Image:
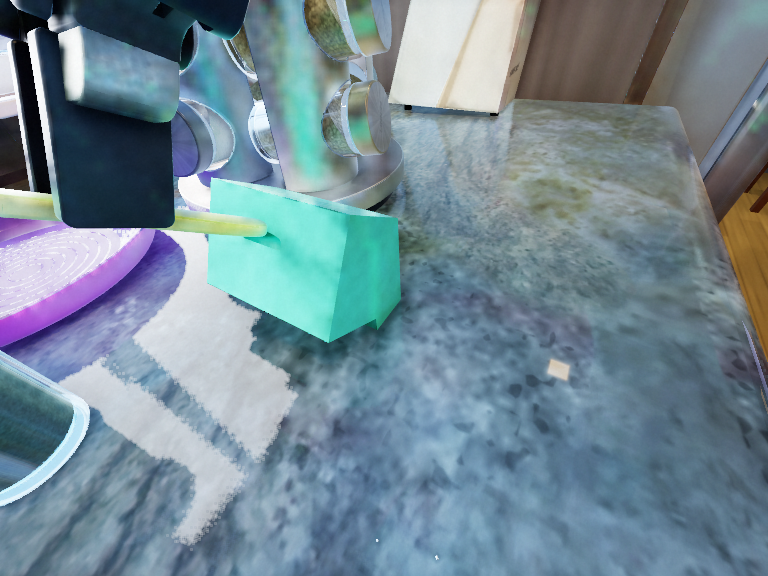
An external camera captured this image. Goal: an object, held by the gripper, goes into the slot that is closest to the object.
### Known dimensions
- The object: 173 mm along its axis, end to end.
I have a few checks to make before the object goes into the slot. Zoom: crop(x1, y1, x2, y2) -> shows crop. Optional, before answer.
crop(20, 70, 460, 510)
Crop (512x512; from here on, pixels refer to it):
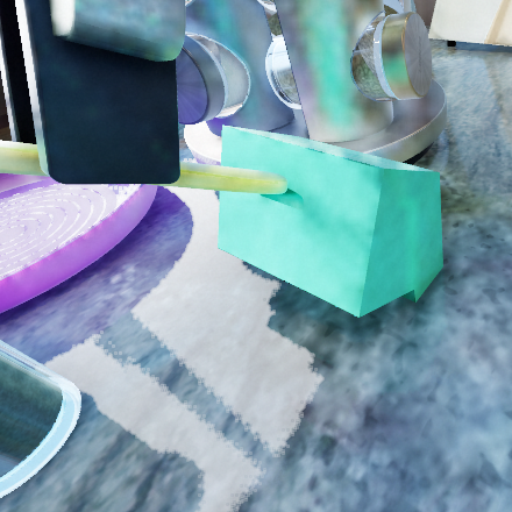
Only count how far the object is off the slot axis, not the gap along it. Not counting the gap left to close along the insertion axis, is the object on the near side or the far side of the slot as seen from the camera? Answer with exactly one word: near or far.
near
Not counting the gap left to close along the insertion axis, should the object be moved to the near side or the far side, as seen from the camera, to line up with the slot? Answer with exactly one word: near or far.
far
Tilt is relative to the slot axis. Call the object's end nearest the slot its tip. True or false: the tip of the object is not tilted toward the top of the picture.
True
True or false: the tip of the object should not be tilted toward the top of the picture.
False
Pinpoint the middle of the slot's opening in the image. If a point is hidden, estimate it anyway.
[280, 194]
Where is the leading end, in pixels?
[280, 181]
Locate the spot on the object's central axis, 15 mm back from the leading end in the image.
[240, 178]
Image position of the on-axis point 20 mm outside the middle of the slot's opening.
[228, 195]
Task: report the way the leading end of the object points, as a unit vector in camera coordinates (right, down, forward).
[0.50, -0.10, 0.86]
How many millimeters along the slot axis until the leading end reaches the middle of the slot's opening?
3 mm
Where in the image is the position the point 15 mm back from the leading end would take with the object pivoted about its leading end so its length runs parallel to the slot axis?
[241, 181]
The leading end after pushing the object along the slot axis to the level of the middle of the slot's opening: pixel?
[287, 181]
